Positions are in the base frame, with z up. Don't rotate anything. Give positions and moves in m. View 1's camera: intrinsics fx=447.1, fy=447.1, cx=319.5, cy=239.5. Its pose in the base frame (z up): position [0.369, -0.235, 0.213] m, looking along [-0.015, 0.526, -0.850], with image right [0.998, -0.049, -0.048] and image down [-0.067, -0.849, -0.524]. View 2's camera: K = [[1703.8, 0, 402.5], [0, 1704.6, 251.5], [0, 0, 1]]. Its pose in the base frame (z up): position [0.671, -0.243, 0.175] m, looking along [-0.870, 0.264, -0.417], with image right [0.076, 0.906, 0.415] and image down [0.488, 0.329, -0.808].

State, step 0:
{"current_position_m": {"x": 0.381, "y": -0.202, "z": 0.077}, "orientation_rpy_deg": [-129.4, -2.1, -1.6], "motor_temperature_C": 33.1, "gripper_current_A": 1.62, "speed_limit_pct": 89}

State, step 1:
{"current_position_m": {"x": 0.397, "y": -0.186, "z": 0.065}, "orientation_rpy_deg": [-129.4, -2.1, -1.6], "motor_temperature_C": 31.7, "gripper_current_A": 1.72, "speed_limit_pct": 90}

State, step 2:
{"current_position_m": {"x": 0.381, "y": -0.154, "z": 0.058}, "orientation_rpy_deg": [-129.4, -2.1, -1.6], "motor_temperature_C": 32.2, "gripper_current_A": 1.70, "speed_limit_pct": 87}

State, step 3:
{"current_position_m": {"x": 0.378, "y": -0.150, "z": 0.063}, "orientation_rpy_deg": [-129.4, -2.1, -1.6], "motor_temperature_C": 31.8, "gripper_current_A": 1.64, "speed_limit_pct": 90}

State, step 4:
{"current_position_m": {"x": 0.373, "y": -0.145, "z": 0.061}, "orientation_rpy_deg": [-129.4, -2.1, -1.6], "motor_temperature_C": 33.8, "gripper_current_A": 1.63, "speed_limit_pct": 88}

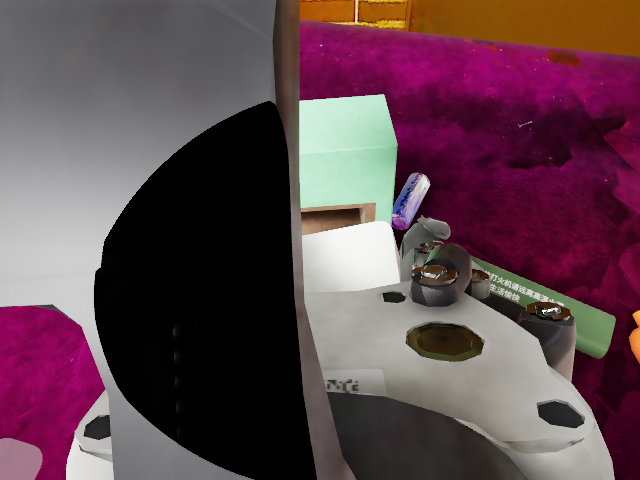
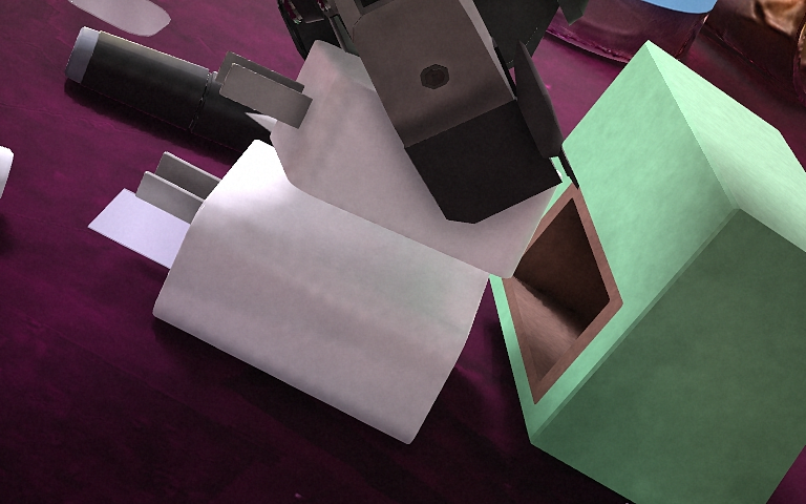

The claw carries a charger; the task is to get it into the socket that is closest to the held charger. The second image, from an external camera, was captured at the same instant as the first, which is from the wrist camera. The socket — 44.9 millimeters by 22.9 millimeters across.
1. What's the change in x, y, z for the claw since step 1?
{"x": -0.024, "y": 0.041, "z": -0.004}
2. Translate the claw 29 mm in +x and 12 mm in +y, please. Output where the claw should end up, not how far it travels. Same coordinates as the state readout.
{"x": 0.402, "y": -0.133, "z": 0.061}
